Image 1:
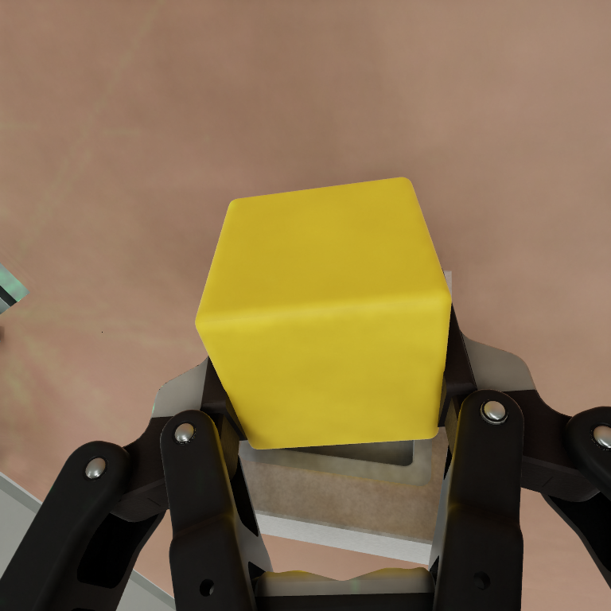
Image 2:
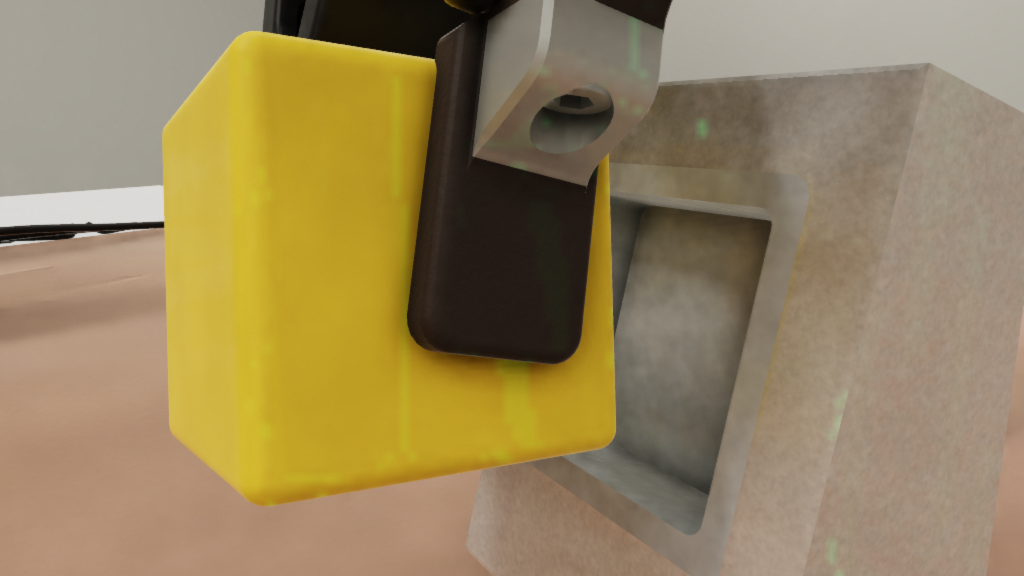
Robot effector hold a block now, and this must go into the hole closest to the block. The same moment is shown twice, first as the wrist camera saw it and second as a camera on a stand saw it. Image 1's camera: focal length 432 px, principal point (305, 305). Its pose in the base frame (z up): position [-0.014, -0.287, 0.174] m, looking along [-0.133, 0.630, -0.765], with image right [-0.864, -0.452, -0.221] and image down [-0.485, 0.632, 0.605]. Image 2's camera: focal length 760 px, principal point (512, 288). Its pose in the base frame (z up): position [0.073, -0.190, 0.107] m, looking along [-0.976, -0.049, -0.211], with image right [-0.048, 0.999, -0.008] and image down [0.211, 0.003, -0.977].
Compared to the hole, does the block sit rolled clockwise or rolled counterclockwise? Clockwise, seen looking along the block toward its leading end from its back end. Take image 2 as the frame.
counterclockwise
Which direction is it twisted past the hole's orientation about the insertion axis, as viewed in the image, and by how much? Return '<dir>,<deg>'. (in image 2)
counterclockwise,11
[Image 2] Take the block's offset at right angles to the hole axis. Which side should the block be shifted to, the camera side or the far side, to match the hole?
The camera side, 1.4 mm.
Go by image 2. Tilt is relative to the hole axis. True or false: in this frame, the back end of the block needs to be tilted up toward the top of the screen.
True
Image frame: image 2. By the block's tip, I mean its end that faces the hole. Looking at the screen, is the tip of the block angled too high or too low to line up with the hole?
Too high
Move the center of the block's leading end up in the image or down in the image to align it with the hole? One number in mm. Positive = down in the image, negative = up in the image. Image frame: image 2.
8.7
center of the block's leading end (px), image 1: (339, 373)
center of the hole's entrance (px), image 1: (342, 384)
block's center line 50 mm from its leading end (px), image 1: (317, 237)
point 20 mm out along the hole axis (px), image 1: (336, 355)
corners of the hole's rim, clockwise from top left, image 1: (288, 322), (419, 331), (413, 467), (255, 445)
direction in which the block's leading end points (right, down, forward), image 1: [0.15, 0.73, 0.67]
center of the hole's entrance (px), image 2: (625, 338)
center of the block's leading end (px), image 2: (519, 272)
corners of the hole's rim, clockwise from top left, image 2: (571, 186), (775, 209), (697, 542), (520, 429)
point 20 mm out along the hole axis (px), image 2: (534, 327)
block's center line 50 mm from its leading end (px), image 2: (197, 275)
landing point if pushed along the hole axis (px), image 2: (627, 290)
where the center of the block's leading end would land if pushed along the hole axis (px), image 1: (345, 407)
